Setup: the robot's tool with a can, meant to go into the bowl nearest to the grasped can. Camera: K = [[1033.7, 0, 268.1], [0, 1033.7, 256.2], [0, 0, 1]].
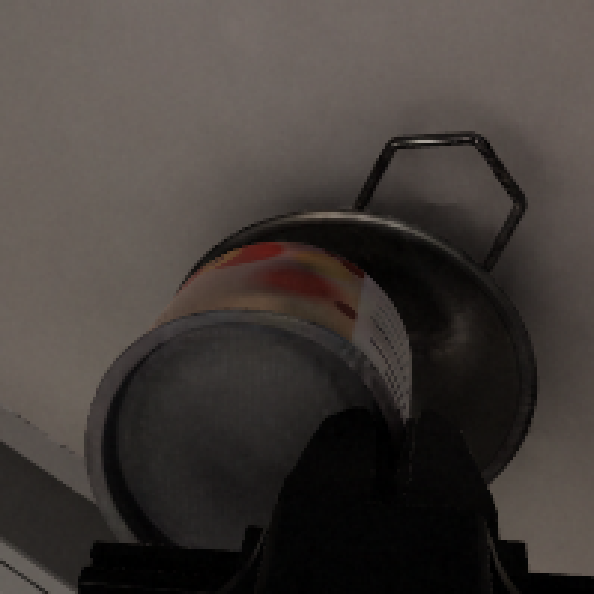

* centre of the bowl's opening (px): [342, 381]
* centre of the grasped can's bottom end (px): [284, 361]
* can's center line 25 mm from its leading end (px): [269, 403]
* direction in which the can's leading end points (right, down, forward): [0.15, -0.28, 0.95]
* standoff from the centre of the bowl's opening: 10.0 mm
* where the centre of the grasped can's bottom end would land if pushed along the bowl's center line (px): [291, 340]
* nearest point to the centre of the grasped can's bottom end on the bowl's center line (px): [336, 404]

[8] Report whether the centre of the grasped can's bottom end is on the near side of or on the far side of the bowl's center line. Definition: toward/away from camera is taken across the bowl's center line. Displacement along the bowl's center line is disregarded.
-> near side

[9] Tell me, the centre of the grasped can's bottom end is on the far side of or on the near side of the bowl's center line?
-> near side

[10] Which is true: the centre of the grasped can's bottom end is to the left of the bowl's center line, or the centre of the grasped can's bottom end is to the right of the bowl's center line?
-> left

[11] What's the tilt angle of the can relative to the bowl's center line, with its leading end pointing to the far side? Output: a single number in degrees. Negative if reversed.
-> 12

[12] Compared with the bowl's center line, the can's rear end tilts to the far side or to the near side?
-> near side

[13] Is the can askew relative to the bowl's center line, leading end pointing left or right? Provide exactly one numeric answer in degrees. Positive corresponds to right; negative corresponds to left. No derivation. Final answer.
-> 0
